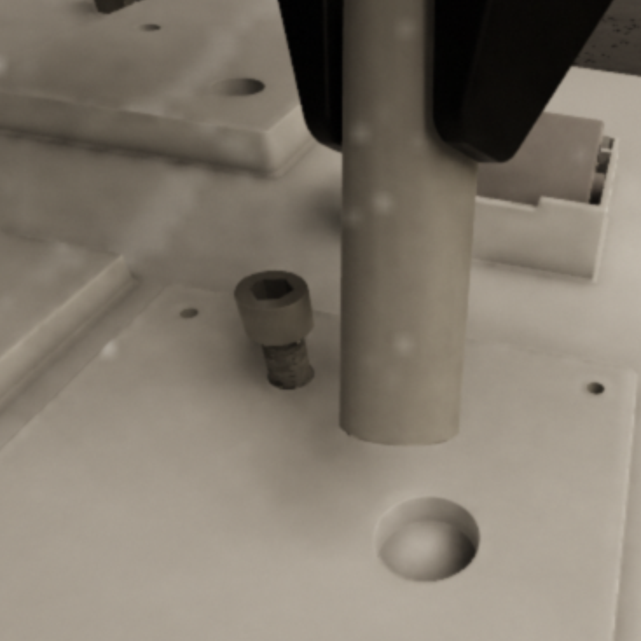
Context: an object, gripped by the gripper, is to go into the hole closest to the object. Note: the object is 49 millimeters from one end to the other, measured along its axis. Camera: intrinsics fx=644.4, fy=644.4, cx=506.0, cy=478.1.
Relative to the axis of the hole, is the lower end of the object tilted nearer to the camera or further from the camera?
Nearer

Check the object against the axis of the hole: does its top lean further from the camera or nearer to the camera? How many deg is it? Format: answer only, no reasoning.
29.1 deg further

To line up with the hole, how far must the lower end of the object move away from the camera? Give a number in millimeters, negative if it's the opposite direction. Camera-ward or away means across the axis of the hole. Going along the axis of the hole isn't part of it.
0

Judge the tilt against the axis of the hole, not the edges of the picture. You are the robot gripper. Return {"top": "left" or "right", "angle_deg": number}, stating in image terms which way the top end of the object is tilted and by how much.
{"top": "right", "angle_deg": 5.3}

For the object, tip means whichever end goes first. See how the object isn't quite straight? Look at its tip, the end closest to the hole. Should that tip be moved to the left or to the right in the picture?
Right

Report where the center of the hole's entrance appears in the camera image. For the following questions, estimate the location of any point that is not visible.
(426, 536)

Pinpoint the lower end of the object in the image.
(400, 430)

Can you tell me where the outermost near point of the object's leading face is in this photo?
(403, 447)

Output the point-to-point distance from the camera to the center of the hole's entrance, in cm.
10.8 cm

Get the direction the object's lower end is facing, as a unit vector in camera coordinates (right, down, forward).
[-0.09, 0.94, 0.32]

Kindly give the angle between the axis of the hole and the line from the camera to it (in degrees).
36.2

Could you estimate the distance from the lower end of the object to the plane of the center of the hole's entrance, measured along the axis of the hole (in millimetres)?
24

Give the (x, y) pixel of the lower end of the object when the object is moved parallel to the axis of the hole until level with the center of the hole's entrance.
(407, 535)

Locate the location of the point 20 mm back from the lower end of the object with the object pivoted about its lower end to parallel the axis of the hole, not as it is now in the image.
(391, 304)

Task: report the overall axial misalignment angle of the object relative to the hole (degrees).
29.6

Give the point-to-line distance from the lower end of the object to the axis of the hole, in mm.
3
